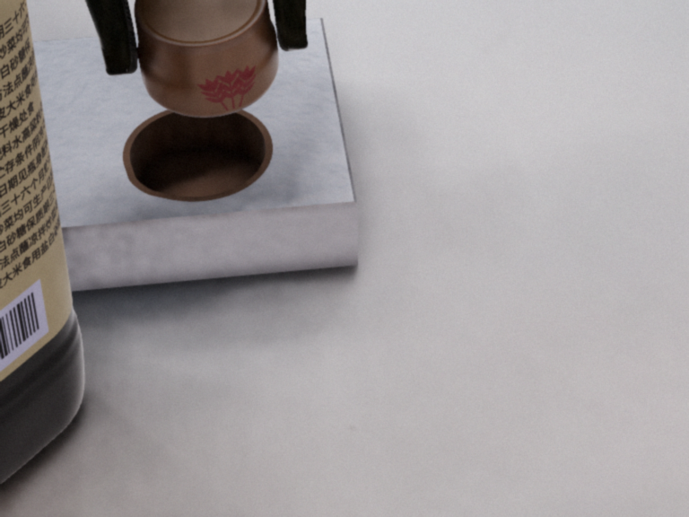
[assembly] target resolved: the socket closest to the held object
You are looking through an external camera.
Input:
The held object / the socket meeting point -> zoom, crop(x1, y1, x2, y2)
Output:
crop(100, 0, 440, 340)
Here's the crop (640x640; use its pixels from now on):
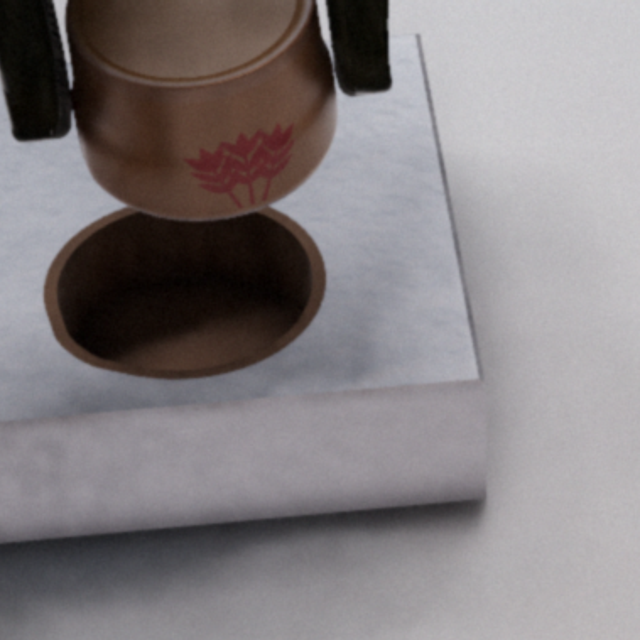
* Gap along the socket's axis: 26.7 mm
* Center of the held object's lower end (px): (209, 134)
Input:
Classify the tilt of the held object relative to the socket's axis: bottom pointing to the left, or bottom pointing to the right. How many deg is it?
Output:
3° right
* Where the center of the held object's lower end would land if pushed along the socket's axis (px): (221, 291)
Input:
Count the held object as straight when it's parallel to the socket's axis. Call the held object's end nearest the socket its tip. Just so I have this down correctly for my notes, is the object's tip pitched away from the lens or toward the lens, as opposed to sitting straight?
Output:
Away
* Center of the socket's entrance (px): (183, 284)
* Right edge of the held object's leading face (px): (339, 119)
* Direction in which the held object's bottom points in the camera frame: [0.06, 0.66, 0.75]
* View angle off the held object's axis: 48°
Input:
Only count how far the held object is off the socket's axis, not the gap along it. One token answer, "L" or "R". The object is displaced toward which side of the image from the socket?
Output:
R
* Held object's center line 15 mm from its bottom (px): (195, 47)
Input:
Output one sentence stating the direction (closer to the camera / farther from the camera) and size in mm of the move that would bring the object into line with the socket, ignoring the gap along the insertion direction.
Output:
Move it 2.0 mm farther from the camera.
